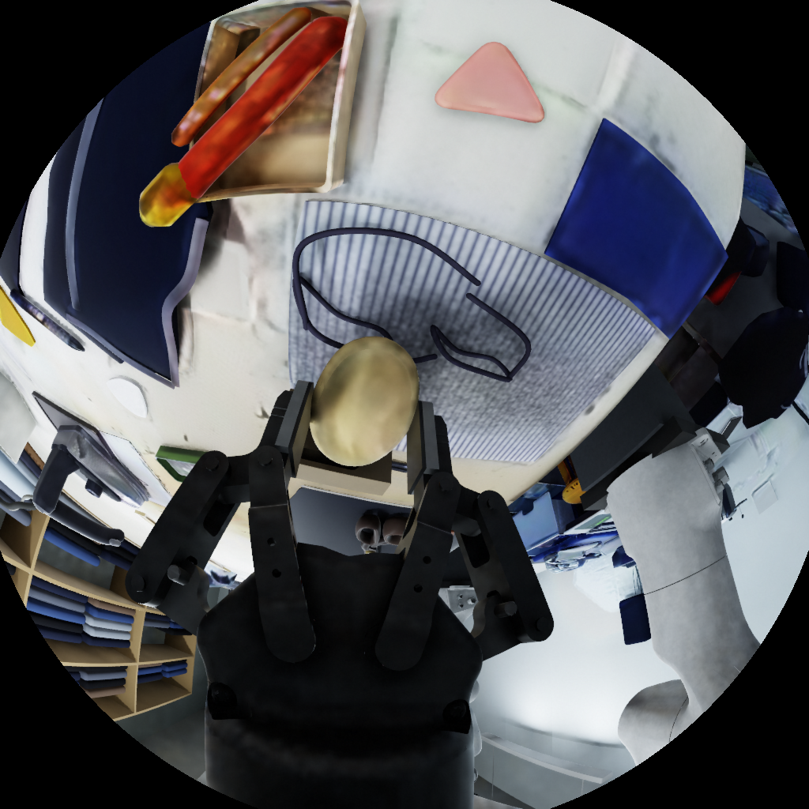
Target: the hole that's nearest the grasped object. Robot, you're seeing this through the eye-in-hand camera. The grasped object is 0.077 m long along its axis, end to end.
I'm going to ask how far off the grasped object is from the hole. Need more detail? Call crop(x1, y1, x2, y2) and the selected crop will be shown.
crop(190, 310, 460, 580)
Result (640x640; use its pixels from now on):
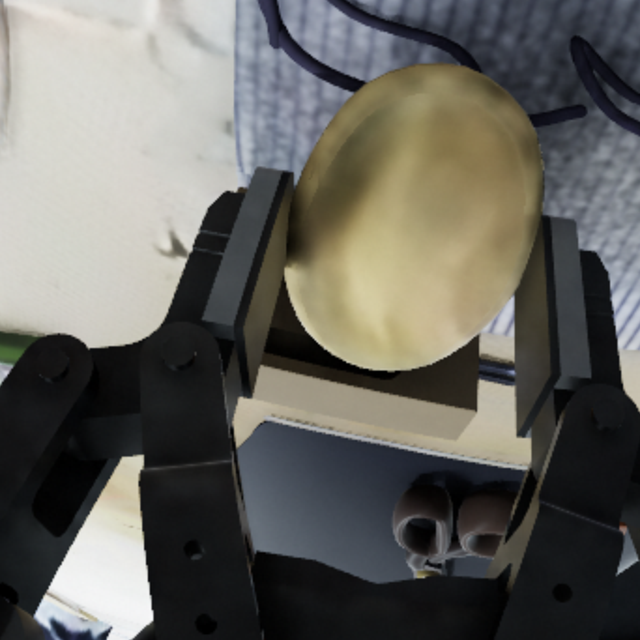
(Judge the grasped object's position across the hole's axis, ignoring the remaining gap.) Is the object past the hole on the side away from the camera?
No
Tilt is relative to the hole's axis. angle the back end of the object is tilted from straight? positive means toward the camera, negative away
-8°
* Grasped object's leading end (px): [366, 364]
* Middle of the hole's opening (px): [325, 353]
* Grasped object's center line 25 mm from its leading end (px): [390, 290]
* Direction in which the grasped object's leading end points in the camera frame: [-0.34, 0.74, 0.58]
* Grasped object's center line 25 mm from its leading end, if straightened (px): [390, 304]
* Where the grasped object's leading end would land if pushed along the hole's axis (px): [357, 384]
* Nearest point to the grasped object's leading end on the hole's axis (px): [331, 331]
